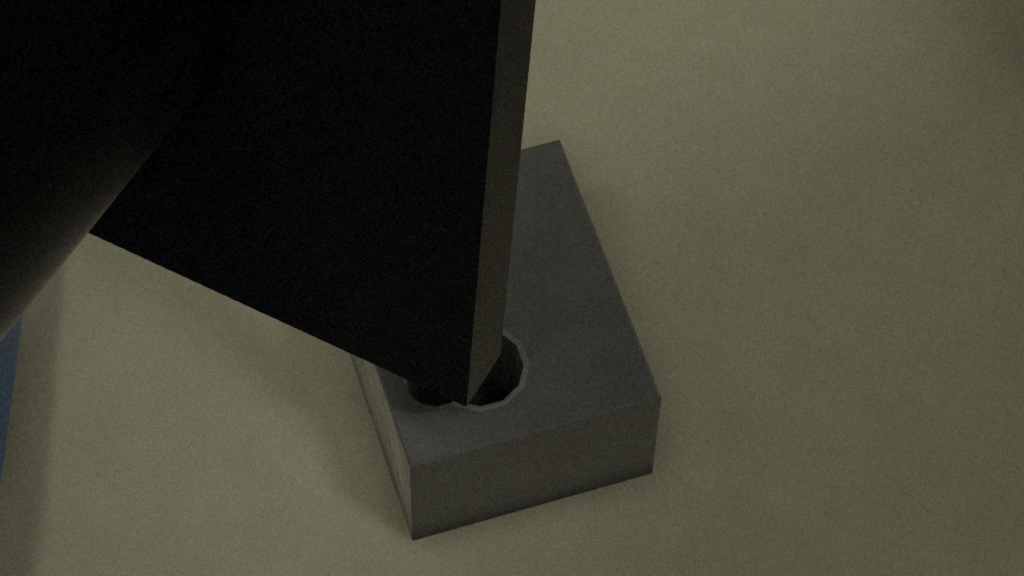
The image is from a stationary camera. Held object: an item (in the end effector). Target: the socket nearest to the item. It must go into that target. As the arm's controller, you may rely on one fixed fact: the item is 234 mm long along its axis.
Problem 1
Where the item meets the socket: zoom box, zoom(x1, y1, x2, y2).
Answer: zoom(260, 246, 590, 576)
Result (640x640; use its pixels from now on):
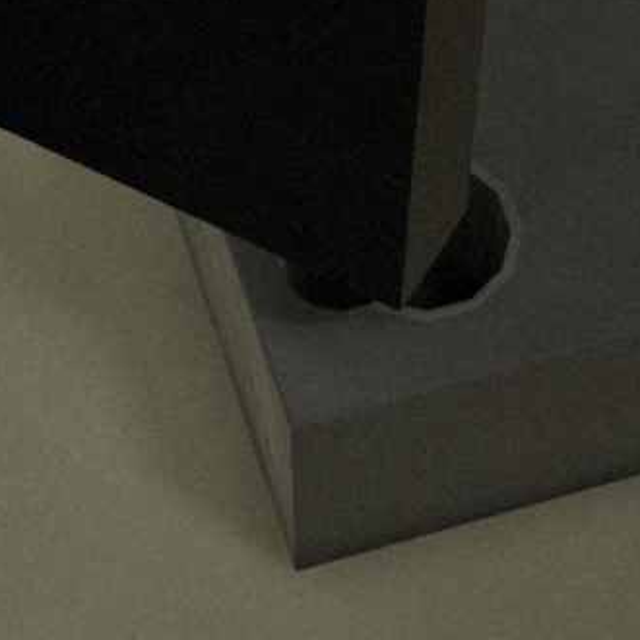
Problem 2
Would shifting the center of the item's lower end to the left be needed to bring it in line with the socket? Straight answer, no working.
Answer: no
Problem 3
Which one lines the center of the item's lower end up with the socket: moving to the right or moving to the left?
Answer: right
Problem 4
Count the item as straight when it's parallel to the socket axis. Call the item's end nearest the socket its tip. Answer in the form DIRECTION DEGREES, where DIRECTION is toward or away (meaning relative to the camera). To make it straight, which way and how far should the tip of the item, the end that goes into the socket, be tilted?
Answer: away 4.2
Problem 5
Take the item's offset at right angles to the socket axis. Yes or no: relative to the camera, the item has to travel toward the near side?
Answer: No
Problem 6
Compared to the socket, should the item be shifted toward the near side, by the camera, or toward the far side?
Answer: Toward the far side, 5.6 mm.
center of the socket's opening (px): [424, 233]
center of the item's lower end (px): [339, 261]
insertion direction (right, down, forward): [-0.01, 0.51, 0.86]
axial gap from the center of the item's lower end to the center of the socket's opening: 5.9 mm
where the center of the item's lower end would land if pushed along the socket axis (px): [339, 299]
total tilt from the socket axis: 4.3 degrees
